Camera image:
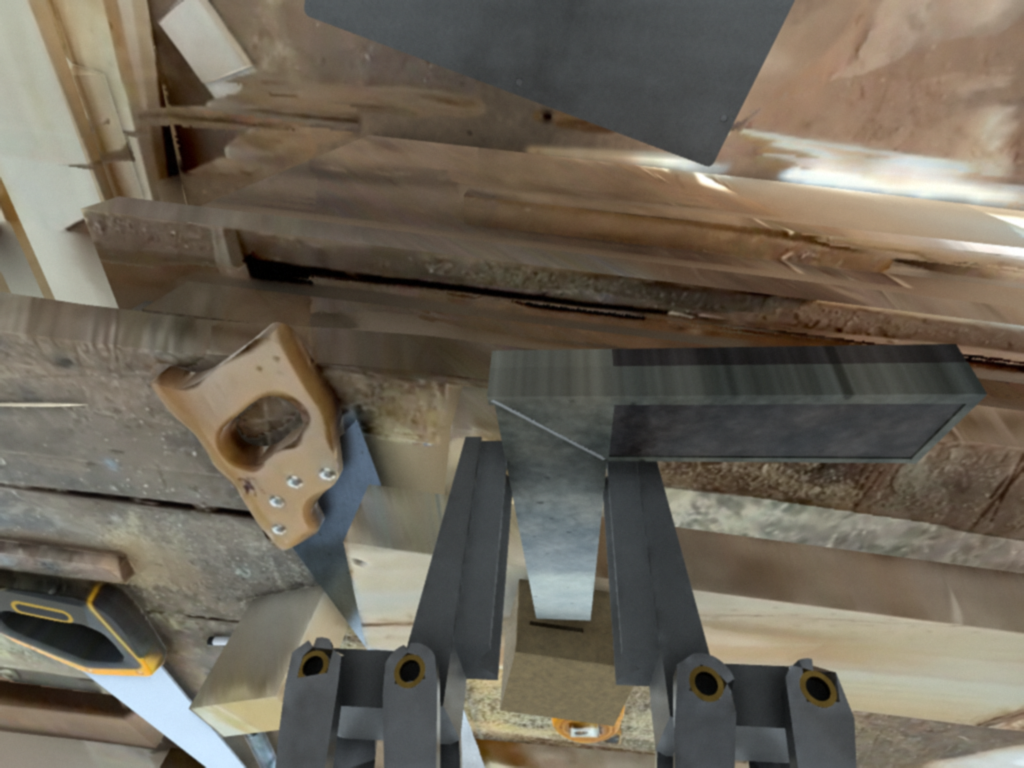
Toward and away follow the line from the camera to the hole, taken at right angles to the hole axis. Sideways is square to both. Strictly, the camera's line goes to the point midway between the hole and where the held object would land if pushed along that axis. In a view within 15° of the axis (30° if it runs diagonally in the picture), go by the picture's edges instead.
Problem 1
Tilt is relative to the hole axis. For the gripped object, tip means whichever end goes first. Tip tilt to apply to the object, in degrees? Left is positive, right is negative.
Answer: +5°
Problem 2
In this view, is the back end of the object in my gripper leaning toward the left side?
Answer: Yes
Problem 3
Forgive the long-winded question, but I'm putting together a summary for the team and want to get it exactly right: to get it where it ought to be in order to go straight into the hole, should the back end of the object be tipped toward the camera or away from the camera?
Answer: Away
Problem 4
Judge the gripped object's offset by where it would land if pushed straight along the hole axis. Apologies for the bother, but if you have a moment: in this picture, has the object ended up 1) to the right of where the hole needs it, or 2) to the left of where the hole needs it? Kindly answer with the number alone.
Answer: 1
